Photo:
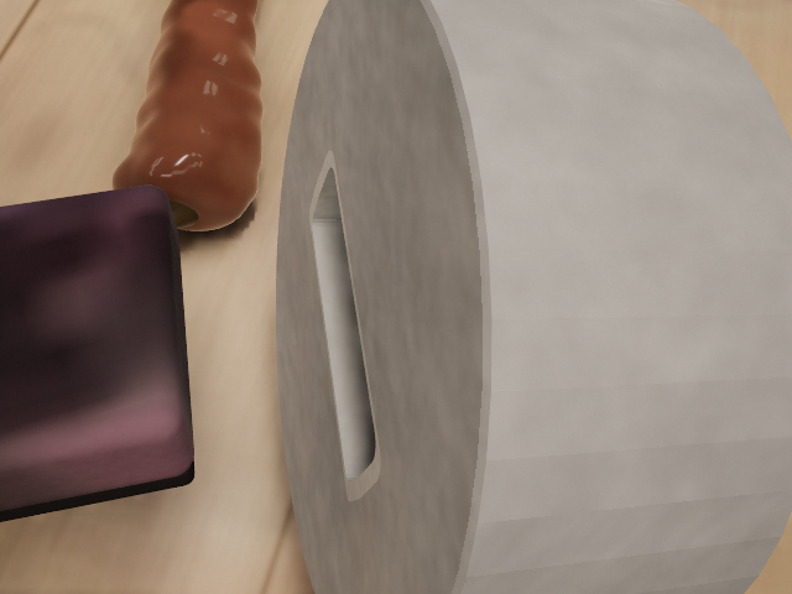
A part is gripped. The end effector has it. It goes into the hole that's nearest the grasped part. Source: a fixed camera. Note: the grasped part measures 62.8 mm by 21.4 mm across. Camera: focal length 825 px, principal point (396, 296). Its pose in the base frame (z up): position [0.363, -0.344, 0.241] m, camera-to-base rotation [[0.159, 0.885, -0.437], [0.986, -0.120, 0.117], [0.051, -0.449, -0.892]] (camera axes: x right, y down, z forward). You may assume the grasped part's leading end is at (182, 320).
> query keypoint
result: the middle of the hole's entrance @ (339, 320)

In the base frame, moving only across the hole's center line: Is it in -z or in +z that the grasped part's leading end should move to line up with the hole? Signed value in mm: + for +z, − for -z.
+2
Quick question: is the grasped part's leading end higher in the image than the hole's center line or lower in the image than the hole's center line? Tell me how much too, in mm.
0 mm
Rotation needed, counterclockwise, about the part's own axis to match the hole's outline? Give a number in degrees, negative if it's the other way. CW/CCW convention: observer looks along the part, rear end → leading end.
-15.4
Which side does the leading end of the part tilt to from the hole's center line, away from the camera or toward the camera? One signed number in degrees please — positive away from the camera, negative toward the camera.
-11.4
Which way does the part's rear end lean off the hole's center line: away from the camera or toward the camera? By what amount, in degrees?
11.4 degrees away
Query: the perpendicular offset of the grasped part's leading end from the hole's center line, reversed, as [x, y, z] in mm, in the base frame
[1.3, 0.5, 1.8]
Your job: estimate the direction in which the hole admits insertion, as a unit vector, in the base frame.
[0.00, 0.97, -0.24]
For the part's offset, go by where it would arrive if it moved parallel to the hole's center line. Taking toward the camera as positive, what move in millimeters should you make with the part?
2 mm
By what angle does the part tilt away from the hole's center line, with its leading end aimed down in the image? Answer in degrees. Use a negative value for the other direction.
-9.0
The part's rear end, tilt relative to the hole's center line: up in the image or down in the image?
down
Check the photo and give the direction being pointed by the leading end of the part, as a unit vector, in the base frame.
[-0.05, 1.00, 0.00]
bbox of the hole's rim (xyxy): [310, 159, 378, 489]
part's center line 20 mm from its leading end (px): (75, 339)
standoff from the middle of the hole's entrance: 31 mm
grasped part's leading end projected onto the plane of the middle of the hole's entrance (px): (336, 318)
